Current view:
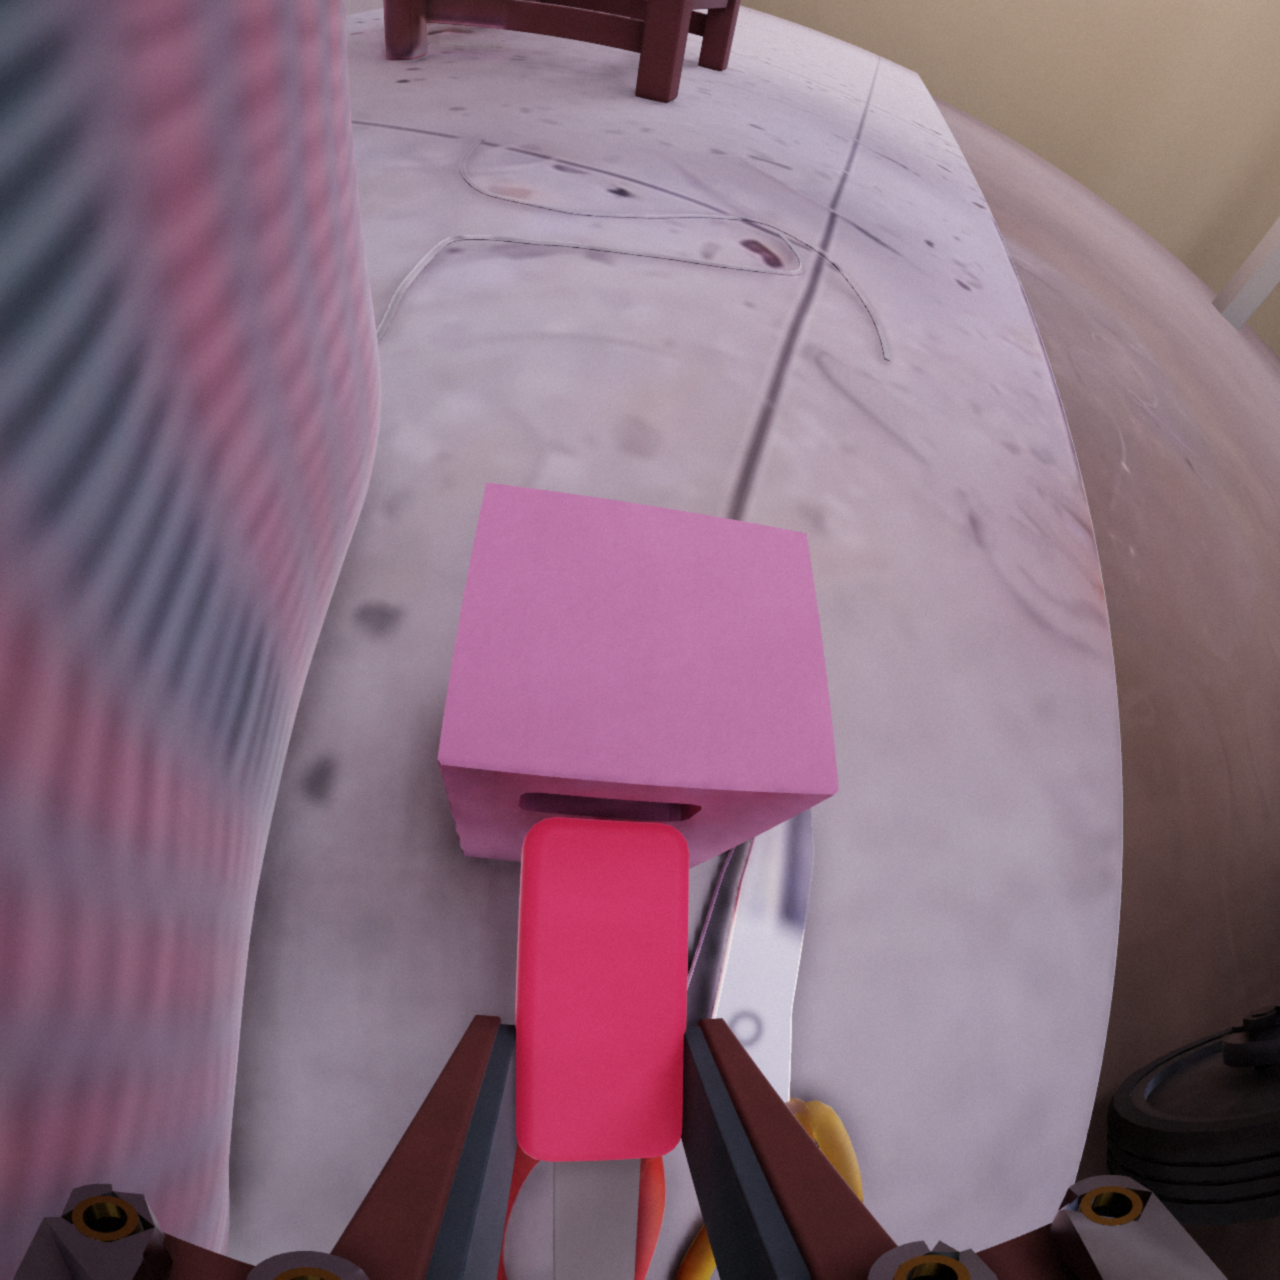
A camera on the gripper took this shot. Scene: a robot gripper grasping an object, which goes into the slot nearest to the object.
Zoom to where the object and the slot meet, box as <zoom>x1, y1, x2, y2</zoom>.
<zoom>430, 580, 1130, 1280</zoom>
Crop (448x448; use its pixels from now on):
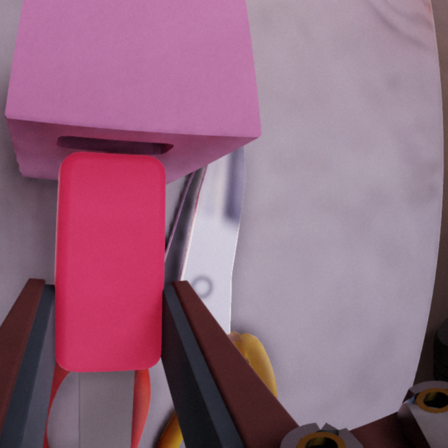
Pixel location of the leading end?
(112, 154)
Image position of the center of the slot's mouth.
(114, 146)
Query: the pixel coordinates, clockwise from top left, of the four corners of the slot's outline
(58, 134), (177, 144), (162, 155), (56, 147)
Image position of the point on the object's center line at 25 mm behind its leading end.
(109, 250)
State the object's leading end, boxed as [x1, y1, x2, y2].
[64, 149, 163, 158]
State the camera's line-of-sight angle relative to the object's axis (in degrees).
84°
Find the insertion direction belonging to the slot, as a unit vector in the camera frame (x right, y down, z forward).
[0.02, -0.88, 0.48]
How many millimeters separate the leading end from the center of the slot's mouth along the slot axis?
1.8 mm
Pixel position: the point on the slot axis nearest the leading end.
(114, 153)
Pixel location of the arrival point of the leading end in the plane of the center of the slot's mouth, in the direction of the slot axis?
(112, 148)
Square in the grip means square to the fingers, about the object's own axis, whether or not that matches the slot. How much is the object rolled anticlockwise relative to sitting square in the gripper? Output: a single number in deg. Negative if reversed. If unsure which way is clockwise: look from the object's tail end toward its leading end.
-9
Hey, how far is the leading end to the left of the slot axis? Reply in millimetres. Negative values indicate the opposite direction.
0.4
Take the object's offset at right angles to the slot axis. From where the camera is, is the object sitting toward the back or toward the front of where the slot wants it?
back
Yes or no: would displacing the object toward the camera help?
Yes
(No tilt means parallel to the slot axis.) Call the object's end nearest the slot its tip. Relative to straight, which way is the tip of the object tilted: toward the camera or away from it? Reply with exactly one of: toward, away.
toward
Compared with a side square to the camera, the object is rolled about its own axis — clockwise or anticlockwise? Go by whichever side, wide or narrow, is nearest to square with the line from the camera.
clockwise
